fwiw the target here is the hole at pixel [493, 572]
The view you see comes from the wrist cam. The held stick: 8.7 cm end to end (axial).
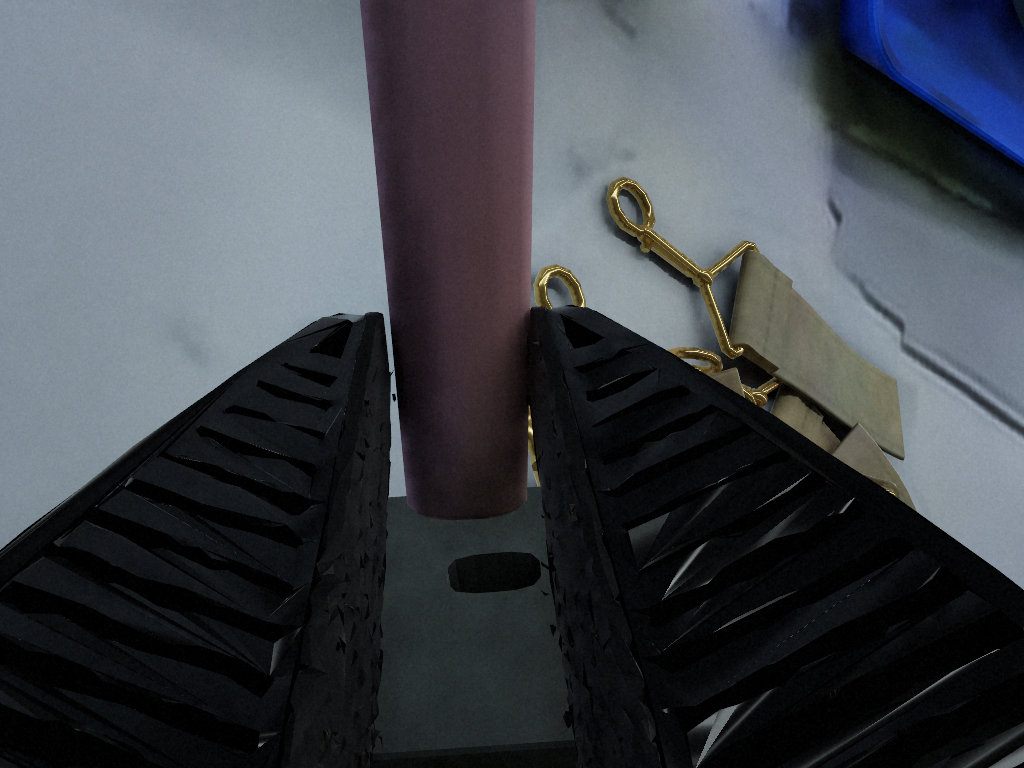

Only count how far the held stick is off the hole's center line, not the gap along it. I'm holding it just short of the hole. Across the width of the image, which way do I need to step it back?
To the right.
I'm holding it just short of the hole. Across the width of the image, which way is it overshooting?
To the left.
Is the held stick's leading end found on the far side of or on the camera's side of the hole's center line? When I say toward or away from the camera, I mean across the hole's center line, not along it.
Camera's side
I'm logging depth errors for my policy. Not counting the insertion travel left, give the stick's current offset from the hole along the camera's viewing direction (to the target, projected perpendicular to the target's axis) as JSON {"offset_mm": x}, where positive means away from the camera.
{"offset_mm": -16.6}
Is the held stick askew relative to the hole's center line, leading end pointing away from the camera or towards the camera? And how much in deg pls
Towards, 1.9 degrees
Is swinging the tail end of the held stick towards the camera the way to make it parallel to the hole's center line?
Yes
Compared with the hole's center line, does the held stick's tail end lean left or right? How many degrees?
Right, 3.7 degrees
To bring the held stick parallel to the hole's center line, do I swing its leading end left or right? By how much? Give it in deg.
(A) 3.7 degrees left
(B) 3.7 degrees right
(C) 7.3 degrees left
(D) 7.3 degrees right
B
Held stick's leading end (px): (467, 505)
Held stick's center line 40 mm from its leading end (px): (453, 136)
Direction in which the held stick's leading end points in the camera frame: [0.00, 0.77, 0.64]
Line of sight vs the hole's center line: 37.3 degrees
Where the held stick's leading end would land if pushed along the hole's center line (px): (490, 682)
